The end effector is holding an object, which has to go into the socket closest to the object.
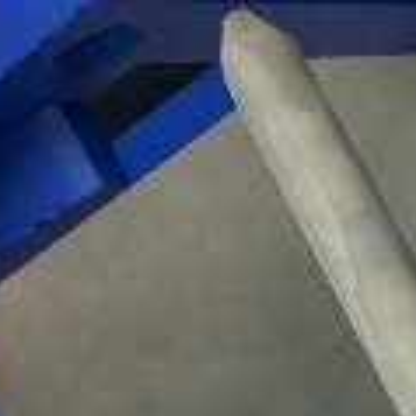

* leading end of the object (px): [238, 20]
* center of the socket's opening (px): [95, 51]
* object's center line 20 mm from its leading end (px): [310, 153]
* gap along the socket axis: 8.3 mm
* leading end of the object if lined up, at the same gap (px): [132, 116]
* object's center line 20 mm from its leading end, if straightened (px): [331, 186]

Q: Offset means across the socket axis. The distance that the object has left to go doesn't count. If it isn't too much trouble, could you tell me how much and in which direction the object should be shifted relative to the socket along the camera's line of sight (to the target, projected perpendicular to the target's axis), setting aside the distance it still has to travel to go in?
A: 13.6 mm away from the camera

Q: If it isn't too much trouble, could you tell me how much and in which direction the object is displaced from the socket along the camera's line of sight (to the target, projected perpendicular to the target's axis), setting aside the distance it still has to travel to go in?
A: 13.6 mm toward the camera

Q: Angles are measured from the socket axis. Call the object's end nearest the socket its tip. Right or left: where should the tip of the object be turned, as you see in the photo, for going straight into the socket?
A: left

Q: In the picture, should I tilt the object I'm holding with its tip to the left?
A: Yes

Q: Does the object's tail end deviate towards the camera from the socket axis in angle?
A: yes

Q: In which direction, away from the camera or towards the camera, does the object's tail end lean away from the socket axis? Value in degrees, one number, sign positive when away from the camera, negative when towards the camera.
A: -27
